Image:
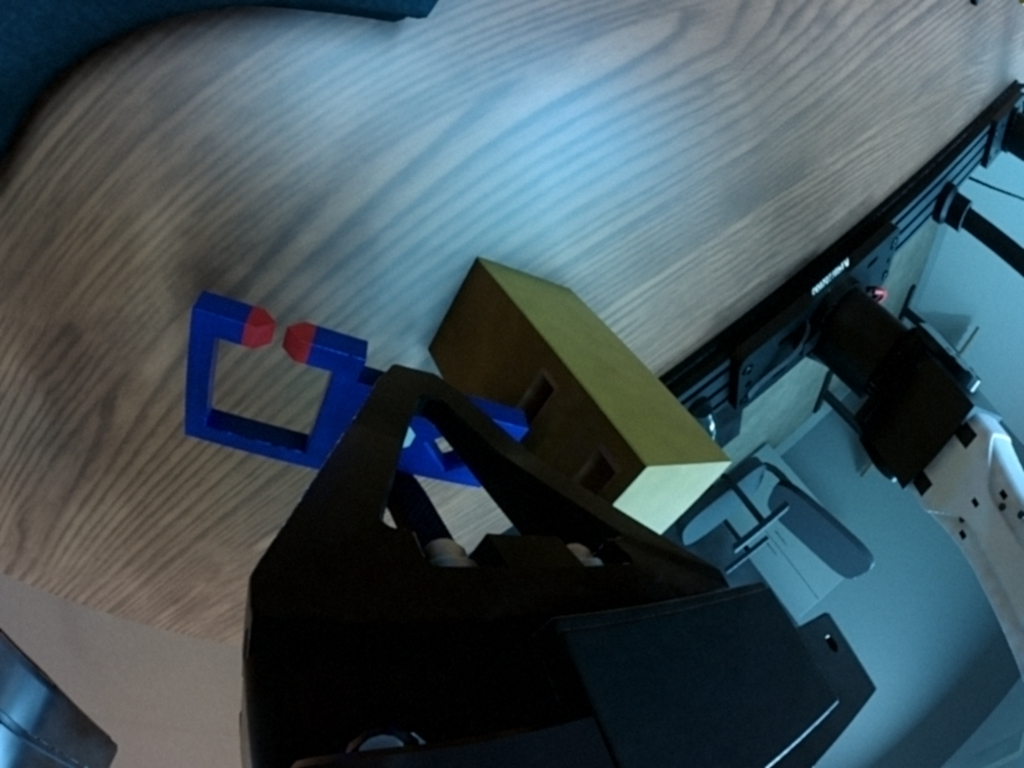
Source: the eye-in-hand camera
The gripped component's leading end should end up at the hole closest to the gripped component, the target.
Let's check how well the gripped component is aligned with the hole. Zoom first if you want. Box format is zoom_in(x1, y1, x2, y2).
zoom_in(110, 208, 670, 768)
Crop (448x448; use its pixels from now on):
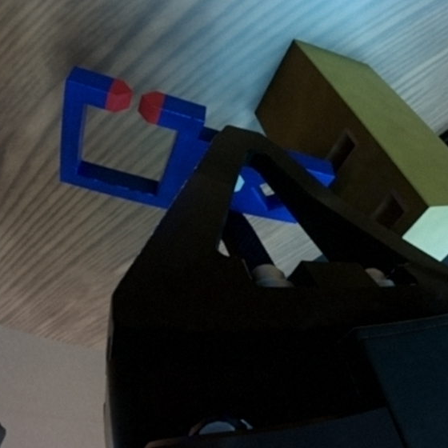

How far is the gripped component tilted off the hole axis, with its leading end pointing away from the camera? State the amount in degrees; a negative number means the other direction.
-11

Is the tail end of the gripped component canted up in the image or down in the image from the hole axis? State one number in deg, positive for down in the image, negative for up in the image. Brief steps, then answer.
Leading end at (312, 194)
50 mm back along its center line: (173, 160)
If it were straight, that would be at (176, 189)
The difference has a component of 28.1 px up in the image
At about 3.38 px/mm, that's 28.1 / 3.38 = 8.3 mm
Its tail end leans asin(8.3 / 50) = 10° that way, so its leading end points down in the image
=> -10

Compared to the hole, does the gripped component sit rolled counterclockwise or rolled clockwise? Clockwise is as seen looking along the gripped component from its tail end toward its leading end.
Clockwise

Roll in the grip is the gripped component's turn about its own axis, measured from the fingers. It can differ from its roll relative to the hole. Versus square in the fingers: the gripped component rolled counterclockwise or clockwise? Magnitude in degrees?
Clockwise, 7 degrees
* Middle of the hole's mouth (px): (329, 167)
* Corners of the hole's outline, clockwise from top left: (344, 130), (355, 145), (315, 202), (306, 187)
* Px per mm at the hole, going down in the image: 2.7
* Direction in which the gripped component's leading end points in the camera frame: [0.85, 0.26, 0.45]
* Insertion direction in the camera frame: [0.76, 0.11, 0.64]
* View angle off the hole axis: 48 degrees
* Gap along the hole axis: 7.1 mm
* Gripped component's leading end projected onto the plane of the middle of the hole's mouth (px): (327, 195)
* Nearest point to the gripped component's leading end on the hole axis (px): (314, 166)
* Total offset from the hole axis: 10.1 mm
